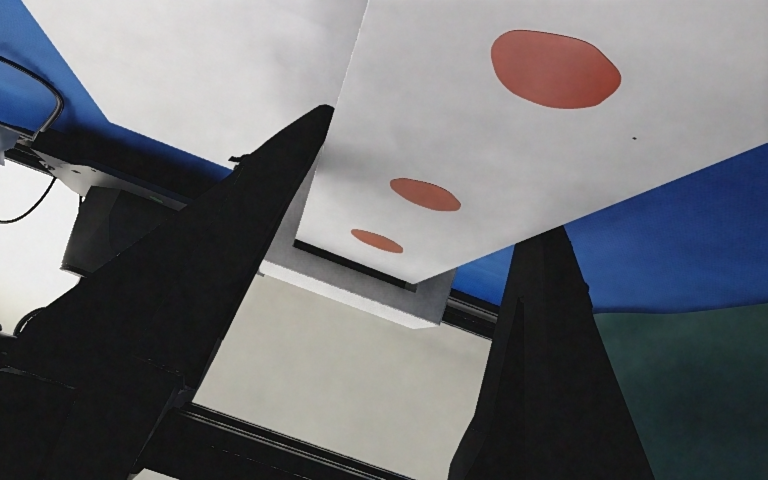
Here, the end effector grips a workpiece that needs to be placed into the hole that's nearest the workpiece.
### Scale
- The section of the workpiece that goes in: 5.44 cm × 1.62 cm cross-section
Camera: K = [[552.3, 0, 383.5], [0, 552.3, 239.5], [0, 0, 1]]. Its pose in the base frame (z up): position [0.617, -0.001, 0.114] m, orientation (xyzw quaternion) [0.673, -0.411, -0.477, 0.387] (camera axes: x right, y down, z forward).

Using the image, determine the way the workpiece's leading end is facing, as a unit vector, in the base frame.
[-1.00, 0.00, 0.00]
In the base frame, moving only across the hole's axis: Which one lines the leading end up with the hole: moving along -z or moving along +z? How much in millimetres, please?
0.8 mm +z
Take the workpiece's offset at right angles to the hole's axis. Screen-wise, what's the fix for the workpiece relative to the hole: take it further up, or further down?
Take it further down on the screen.
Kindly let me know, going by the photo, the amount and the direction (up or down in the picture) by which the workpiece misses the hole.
Up, 1.3 mm
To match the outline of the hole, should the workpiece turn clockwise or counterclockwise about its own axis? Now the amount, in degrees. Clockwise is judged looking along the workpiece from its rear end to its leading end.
0.2° counterclockwise
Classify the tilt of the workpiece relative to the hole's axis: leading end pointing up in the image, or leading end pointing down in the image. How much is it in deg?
0.2° up
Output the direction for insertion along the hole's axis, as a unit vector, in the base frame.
[-1.00, 0.00, 0.00]
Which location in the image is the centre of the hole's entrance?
[362, 249]
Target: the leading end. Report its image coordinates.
[361, 244]
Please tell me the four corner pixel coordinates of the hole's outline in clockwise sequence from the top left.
[308, 205], [428, 252], [415, 293], [292, 246]
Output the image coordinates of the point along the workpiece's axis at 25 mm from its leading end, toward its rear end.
[372, 233]
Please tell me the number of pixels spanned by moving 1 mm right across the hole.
2.2
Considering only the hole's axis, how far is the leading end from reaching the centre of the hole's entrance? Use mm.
Can't tell exactly when looking along the axis: about 0 to 17 mm. A side view would help.
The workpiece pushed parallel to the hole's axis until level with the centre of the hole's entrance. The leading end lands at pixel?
[359, 246]
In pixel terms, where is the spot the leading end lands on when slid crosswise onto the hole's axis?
[364, 247]
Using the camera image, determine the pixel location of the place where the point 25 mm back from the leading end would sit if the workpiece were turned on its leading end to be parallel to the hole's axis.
[372, 233]
